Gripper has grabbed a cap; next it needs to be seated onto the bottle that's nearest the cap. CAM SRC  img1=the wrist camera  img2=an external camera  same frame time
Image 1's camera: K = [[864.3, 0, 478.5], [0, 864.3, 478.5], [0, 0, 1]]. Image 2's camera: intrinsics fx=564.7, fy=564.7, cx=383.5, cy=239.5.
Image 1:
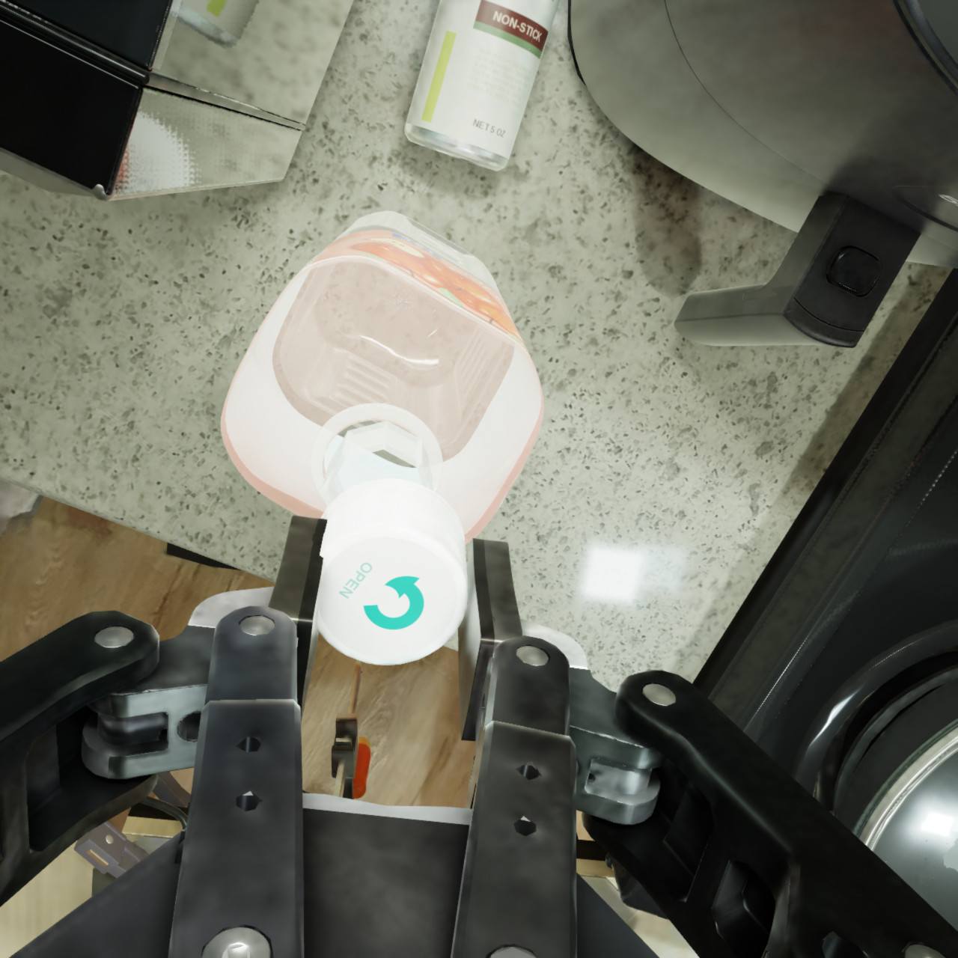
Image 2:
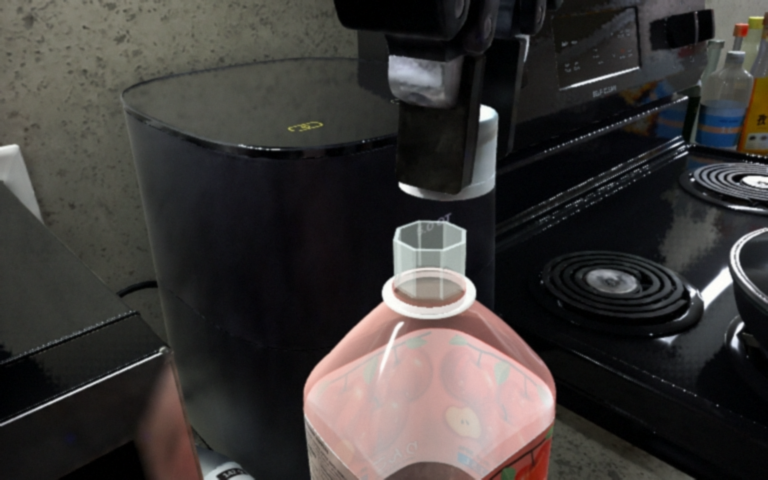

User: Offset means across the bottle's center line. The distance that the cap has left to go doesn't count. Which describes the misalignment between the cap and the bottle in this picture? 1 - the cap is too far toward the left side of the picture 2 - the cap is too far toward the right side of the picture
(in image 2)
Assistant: 2
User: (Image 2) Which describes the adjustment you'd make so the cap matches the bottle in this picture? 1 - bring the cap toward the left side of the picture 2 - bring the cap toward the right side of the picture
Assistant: 1
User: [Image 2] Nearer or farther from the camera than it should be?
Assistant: farther
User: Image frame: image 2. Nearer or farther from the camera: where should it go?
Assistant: nearer
